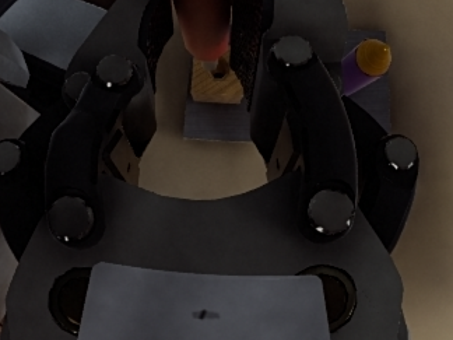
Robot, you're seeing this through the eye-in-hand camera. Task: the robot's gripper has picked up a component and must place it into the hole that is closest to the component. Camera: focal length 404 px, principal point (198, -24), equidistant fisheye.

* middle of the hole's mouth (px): (218, 69)
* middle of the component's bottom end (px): (209, 63)
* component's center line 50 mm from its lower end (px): (206, 34)
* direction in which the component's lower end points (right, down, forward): [0.05, 0.44, 0.90]
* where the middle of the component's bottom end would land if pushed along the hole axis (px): (210, 73)
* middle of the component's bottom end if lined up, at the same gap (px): (218, 59)
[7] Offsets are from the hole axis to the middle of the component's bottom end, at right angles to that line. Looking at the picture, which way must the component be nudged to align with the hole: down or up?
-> Up
